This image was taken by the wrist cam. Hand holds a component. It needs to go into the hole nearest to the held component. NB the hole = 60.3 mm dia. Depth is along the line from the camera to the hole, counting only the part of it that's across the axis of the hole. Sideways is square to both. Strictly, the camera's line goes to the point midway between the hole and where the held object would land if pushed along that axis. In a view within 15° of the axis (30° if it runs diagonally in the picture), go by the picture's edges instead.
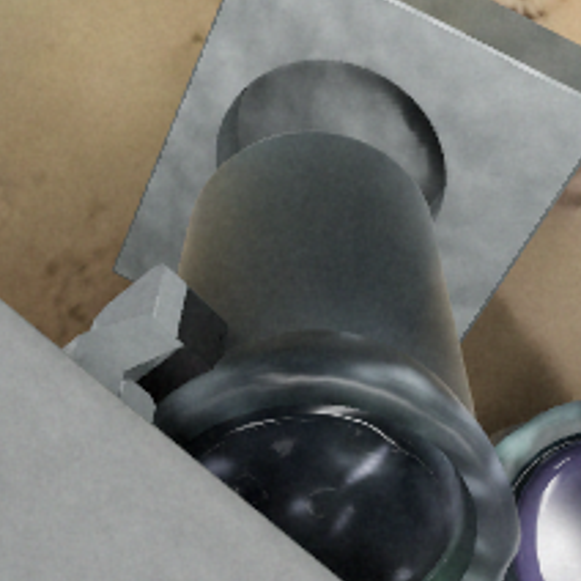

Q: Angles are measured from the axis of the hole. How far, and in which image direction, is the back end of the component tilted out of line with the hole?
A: 12° to the right

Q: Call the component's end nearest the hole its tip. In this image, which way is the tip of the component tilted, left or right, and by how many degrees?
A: Left, 12 degrees

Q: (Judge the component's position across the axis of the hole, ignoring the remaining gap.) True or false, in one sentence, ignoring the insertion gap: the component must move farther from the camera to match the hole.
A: False, it must not move farther from the camera.

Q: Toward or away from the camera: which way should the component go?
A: Toward the camera
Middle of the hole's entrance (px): [327, 171]
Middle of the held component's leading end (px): [310, 236]
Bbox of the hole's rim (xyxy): [215, 59, 445, 273]
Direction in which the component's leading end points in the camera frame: [0.01, -0.45, 0.90]
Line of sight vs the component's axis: 30°
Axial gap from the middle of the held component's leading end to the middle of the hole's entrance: 17 mm
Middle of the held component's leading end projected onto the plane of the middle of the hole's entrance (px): [325, 204]
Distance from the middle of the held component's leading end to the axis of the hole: 10 mm
